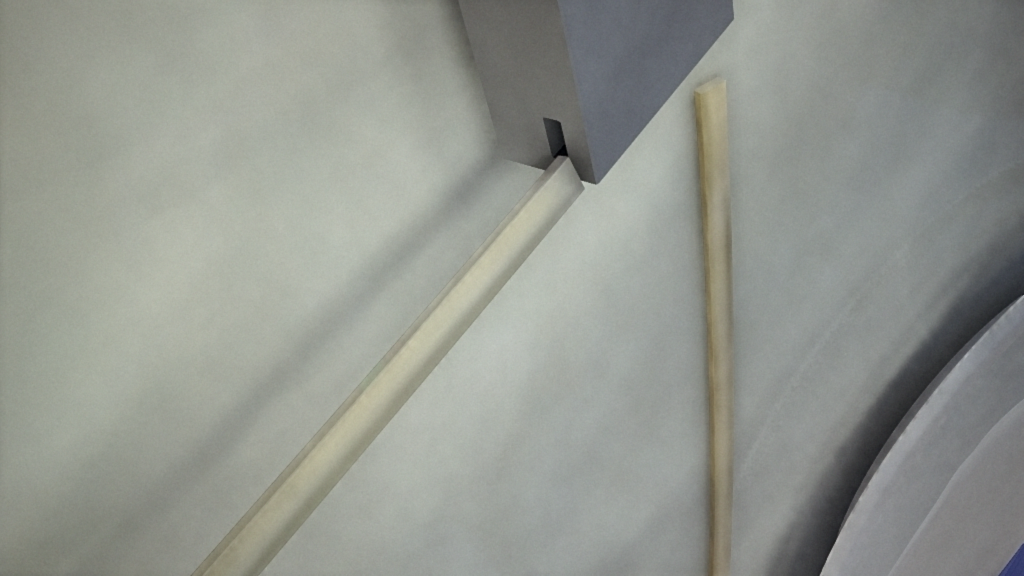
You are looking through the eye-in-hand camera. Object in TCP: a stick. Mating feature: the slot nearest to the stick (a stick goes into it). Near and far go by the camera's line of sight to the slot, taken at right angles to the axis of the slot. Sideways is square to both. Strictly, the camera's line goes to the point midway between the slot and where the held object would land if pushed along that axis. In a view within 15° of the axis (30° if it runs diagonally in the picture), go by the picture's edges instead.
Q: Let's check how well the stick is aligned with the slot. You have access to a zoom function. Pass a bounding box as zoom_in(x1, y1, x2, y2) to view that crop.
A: zoom_in(400, 70, 650, 320)
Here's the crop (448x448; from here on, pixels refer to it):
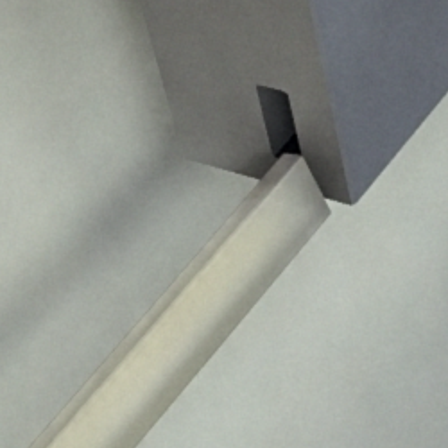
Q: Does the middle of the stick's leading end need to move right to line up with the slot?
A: no
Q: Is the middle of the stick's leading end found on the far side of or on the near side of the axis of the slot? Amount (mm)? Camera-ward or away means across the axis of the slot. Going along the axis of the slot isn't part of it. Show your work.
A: Leading end at (307, 183), slot at (280, 125)
Gap along the axis ≈ 1.0 mm
Pushed straight in, it lands at (314, 176)
Its miss has a component of 15.9 px to the far side
Scale that way ≈ 7.19 px/mm
Offset = 15.9 / 7.19 = 2.2 mm
Answer: 2.2 mm to the far side
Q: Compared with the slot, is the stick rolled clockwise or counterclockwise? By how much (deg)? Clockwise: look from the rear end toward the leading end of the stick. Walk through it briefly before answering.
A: Across its leading end, its midline runs from (292, 153) to (322, 212)
Matched to the slot, that would run from (299, 155) to (315, 211)
So it's rolled about 14° counterclockwise
Answer: 14 degrees counterclockwise
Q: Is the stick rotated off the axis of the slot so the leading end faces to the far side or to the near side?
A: near side
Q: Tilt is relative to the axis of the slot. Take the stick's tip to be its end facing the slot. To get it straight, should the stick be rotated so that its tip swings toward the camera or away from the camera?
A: Away from the camera
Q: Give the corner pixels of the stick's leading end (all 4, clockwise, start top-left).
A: (282, 152), (302, 154), (332, 214), (312, 211)
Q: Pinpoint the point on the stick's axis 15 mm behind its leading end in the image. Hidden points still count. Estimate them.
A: (201, 304)
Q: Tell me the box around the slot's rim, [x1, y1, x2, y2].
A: [255, 84, 304, 165]
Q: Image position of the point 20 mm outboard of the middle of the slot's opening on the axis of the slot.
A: (141, 282)
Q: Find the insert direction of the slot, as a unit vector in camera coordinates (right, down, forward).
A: [0.55, -0.67, 0.49]
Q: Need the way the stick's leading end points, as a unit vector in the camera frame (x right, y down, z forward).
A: [0.59, -0.69, 0.42]
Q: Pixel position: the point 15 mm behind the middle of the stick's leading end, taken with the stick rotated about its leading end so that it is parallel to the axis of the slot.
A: (208, 301)
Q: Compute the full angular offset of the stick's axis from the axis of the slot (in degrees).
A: 5
